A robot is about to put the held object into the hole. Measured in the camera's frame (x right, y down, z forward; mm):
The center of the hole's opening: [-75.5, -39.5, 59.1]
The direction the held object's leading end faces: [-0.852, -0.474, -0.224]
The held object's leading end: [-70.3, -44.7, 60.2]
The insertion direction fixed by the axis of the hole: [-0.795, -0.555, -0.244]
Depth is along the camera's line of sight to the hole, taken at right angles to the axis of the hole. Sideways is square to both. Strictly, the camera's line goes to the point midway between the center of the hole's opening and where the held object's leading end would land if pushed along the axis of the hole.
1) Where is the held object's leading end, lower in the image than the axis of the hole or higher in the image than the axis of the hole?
higher
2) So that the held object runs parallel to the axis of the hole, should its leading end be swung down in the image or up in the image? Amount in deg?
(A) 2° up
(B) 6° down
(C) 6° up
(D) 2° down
C
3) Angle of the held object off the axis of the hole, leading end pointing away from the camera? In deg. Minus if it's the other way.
+2
